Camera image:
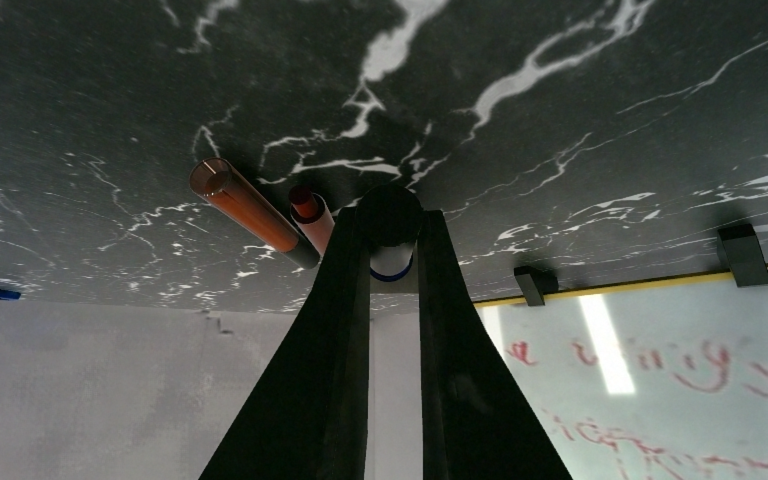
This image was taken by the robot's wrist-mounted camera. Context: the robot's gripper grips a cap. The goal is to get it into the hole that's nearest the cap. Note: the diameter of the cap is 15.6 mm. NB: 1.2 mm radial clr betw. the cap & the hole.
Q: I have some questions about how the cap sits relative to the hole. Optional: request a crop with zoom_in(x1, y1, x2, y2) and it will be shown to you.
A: zoom_in(320, 200, 430, 310)
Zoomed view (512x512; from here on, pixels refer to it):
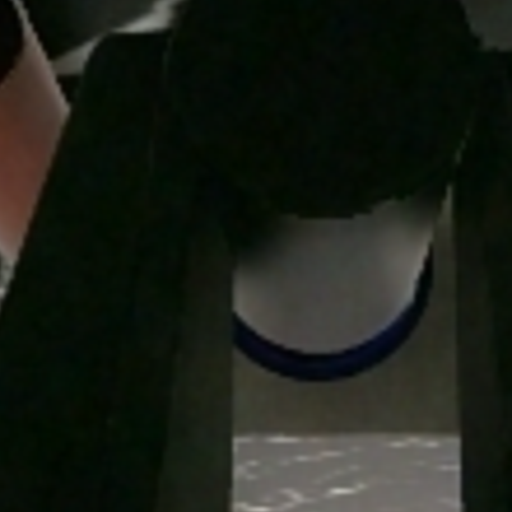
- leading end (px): x=318, y=254
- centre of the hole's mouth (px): x=317, y=265
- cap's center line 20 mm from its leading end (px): x=321, y=178
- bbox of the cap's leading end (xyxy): [217, 158, 419, 354]
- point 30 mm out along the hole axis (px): x=322, y=239
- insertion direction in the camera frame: [0.00, 0.11, 0.99]
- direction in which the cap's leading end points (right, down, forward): [0.01, 0.29, 0.96]

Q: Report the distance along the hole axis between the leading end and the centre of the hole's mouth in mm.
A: Hard to tell from nearly end-on: about 8 to 21 mm. A look from the side would settle it.
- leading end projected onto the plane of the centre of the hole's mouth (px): x=316, y=266
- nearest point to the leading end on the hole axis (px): x=319, y=253

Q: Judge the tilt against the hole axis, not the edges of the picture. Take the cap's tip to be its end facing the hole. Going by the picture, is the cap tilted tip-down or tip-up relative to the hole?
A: tip-down

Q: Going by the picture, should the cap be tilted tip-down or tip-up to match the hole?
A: tip-up
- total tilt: 10.2°
